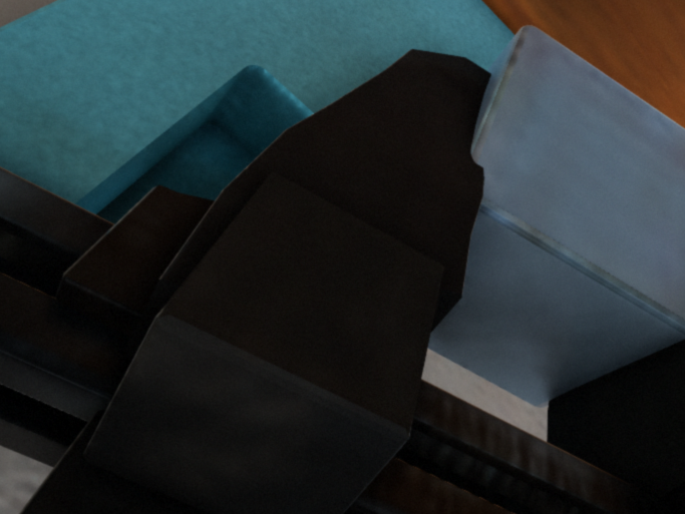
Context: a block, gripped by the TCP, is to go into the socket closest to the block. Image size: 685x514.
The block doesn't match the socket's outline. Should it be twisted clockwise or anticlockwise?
clockwise

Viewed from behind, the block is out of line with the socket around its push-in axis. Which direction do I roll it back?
Clockwise

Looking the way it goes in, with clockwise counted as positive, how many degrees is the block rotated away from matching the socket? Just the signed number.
-6.0

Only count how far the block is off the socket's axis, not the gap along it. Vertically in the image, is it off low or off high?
Low

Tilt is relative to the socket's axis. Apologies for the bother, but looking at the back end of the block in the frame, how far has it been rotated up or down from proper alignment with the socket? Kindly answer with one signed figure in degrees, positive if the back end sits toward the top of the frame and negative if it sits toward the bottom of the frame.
+9.2°

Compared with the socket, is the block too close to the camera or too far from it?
Too far

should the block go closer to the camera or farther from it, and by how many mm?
closer to the camera, 20.4 mm

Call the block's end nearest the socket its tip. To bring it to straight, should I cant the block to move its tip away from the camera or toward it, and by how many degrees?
Tip toward the camera, 5.5°
